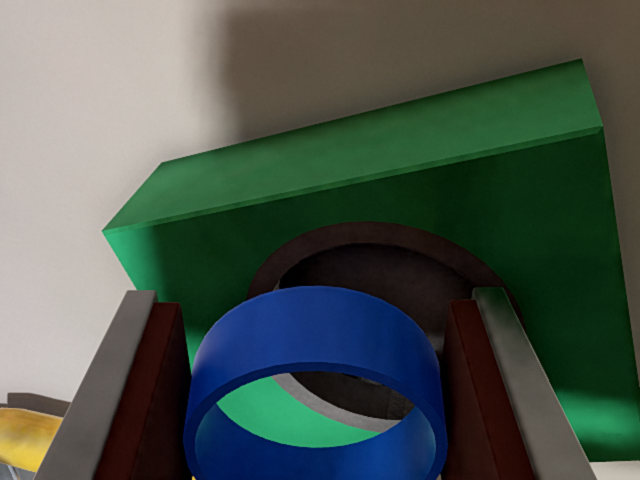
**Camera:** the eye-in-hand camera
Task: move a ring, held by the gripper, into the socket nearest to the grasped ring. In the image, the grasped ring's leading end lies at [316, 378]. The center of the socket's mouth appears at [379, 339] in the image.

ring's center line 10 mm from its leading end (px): [315, 439]
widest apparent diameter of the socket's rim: 238 px
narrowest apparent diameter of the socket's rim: 172 px
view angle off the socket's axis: 44°
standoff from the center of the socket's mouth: 11.5 mm
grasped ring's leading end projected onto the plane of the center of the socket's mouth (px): [333, 322]
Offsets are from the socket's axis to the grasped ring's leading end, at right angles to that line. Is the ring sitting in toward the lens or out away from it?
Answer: in
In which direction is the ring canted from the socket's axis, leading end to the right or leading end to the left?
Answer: left
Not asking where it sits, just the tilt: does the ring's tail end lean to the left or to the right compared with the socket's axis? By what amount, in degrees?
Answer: right, 12°
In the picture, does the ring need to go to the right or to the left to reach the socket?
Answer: It needs to go to the right.
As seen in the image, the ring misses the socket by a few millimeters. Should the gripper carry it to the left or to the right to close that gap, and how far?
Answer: To the right, 7.4 mm
